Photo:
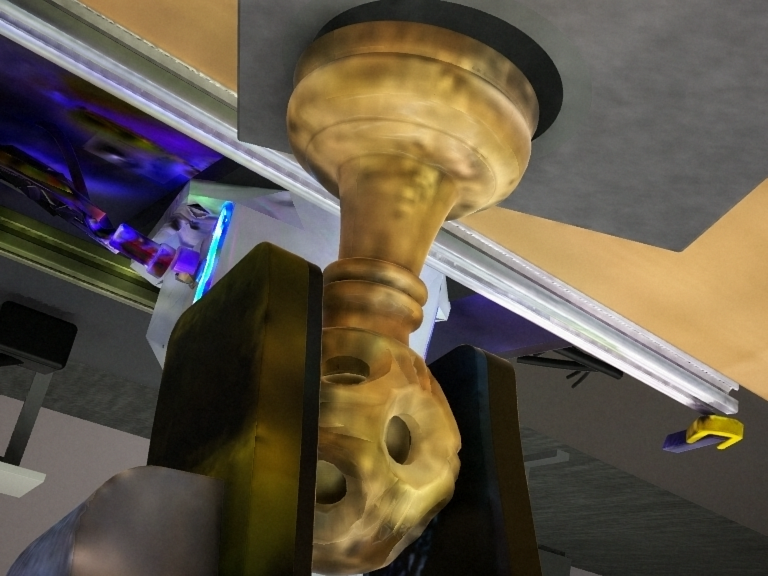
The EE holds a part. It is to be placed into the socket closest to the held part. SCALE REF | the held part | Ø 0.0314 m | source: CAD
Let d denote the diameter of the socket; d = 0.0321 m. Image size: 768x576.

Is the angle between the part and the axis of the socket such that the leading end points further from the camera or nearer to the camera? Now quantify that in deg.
Further, 0.7°
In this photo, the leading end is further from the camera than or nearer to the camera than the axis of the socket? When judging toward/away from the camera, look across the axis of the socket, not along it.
Further
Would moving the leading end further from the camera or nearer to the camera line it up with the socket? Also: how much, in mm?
Nearer, 2 mm
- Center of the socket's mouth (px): (433, 87)
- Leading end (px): (415, 101)
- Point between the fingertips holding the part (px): (346, 339)
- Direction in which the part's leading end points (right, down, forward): [0.19, -0.90, 0.39]
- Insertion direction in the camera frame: [0.20, -0.90, 0.38]
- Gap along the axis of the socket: 1 mm
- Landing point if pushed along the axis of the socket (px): (417, 95)
